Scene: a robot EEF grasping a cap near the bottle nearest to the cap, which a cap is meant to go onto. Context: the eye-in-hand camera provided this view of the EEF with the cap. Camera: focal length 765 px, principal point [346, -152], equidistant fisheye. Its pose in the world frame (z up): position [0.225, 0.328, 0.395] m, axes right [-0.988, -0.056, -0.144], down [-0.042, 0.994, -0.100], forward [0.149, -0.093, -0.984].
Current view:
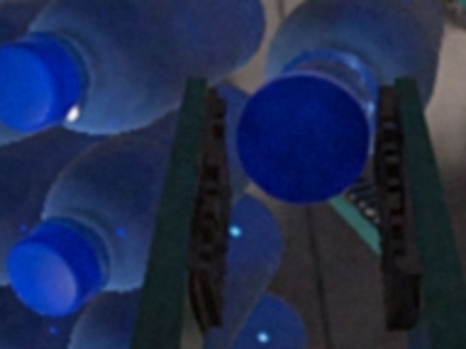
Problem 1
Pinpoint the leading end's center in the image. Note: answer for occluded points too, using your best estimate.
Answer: [303, 133]

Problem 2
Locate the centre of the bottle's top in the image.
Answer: [316, 115]

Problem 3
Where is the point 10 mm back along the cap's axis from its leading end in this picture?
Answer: [303, 139]

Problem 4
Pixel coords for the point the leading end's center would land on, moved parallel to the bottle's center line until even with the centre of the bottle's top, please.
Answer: [325, 105]

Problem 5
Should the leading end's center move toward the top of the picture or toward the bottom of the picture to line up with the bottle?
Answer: down

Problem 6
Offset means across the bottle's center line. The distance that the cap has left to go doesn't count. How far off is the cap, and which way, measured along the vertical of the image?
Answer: 2.8 mm toward the top

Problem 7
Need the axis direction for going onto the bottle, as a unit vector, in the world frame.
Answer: [0.00, 0.00, -1.00]

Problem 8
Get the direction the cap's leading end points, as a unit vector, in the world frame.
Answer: [0.19, 0.16, -0.97]

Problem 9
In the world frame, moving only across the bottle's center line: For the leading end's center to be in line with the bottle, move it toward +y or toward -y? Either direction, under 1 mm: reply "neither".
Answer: +y

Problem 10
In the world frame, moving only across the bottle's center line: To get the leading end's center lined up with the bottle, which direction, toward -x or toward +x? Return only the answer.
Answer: +x

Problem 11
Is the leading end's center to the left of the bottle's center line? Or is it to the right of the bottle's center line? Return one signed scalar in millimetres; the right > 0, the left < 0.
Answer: 2.2

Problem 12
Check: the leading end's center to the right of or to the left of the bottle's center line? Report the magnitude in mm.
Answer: 2.2 mm right

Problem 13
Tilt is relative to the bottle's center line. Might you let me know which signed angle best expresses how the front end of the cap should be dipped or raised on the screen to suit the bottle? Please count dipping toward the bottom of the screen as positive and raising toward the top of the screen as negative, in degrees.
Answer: -9°

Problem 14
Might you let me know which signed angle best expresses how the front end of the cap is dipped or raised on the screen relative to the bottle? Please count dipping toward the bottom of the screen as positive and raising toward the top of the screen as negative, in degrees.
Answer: +9°
